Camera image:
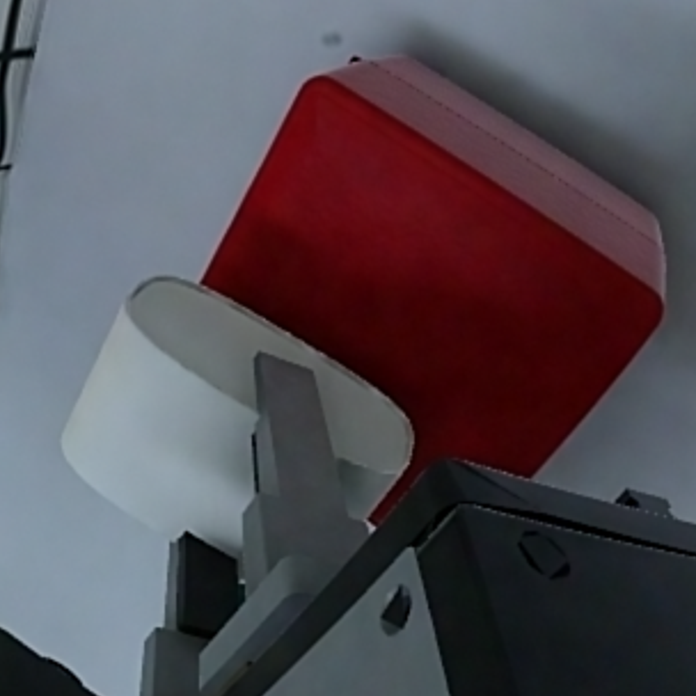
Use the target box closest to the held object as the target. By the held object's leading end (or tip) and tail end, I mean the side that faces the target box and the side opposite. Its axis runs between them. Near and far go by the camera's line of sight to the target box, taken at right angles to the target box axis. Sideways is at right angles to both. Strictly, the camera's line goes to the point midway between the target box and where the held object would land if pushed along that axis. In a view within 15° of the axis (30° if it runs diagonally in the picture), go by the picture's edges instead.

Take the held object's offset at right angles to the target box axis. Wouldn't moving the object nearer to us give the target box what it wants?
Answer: Yes

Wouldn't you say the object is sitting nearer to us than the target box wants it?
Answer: No

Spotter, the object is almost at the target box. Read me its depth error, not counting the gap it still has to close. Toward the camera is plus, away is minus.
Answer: -20.9 mm

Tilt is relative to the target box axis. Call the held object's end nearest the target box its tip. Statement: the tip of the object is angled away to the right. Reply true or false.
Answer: false

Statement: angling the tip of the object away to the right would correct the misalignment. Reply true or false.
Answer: true

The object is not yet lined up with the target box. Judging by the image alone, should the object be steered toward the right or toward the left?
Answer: Toward the right
